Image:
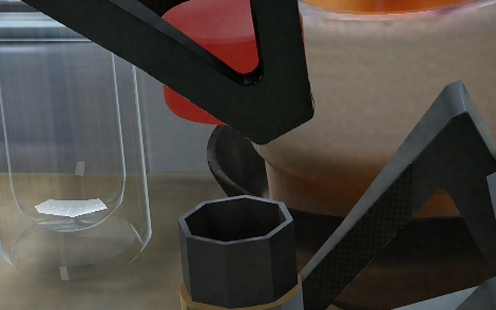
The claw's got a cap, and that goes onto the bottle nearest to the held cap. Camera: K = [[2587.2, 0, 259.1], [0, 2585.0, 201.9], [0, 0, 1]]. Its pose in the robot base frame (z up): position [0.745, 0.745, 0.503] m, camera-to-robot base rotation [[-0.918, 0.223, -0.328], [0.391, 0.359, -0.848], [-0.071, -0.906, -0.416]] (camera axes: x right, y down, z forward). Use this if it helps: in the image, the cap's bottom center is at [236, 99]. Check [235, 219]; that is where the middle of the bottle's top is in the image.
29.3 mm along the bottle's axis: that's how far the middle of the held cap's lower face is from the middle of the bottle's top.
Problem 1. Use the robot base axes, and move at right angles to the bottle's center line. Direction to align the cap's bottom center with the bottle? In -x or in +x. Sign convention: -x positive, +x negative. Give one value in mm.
-2.3
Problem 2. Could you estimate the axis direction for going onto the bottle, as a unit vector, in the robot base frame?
[0.00, 0.00, -1.00]
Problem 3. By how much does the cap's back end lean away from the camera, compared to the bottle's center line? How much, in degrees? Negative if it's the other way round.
-1
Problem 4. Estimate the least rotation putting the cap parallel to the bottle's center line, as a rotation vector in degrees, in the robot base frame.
[0, -1, 0]
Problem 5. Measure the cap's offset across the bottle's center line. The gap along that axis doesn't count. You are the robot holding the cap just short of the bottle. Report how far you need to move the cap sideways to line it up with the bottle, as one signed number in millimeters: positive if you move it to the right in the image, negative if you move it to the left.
-2.5 mm
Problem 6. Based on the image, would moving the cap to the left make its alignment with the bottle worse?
No
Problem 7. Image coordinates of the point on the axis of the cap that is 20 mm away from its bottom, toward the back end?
[229, 15]
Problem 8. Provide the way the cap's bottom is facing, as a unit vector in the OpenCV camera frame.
[0.08, 0.90, 0.42]
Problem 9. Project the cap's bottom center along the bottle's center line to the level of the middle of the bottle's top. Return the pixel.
[246, 218]
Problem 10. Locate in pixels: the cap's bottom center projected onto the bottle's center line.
[225, 99]
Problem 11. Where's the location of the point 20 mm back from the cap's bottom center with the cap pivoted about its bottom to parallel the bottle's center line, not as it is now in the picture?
[229, 14]
